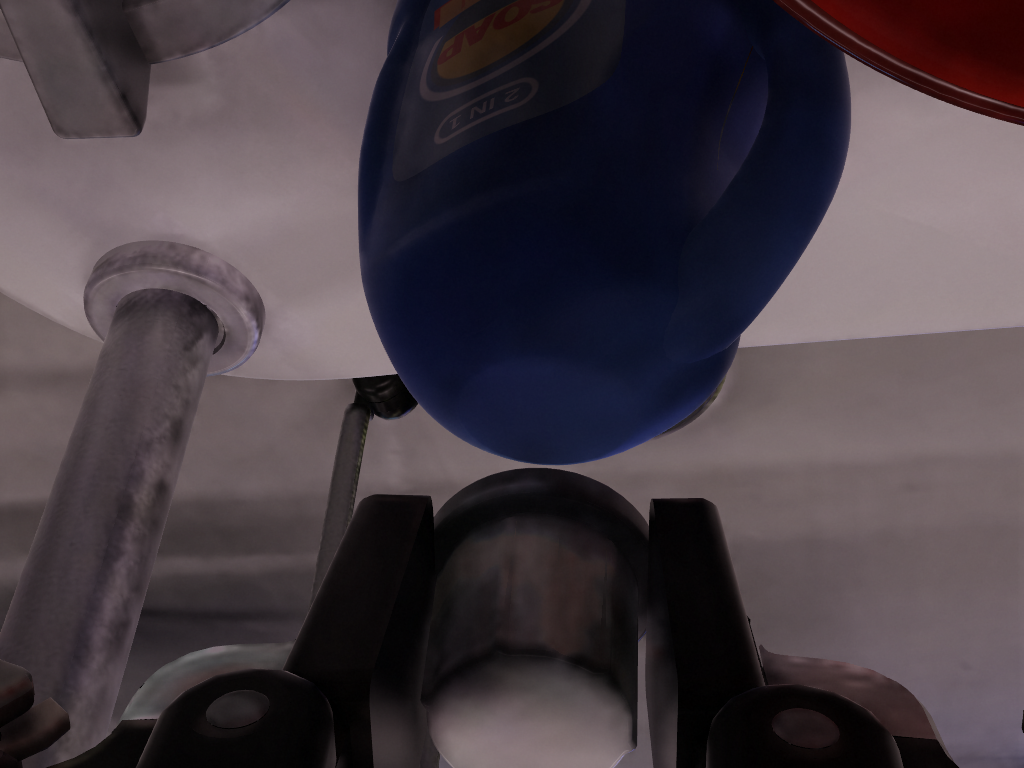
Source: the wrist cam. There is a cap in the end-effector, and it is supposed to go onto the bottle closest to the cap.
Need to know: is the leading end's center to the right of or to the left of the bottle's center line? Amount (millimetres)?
right, 0.2 mm
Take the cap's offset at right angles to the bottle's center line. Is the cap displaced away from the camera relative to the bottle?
No
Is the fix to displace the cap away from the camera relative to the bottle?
Yes
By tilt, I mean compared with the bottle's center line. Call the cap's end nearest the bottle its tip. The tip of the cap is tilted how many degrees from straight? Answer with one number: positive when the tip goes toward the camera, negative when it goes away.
-21°
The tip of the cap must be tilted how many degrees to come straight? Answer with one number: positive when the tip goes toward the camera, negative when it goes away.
+21°
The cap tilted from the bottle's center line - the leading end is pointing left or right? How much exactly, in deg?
0°
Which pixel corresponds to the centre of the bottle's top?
[549, 413]
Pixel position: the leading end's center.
[540, 563]
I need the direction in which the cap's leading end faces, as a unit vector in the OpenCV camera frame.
[0.07, -0.50, 0.86]
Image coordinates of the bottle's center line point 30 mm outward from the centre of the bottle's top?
[534, 630]
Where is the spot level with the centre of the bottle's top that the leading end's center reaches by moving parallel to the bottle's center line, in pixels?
[552, 387]
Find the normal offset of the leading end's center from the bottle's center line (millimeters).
5.3 mm
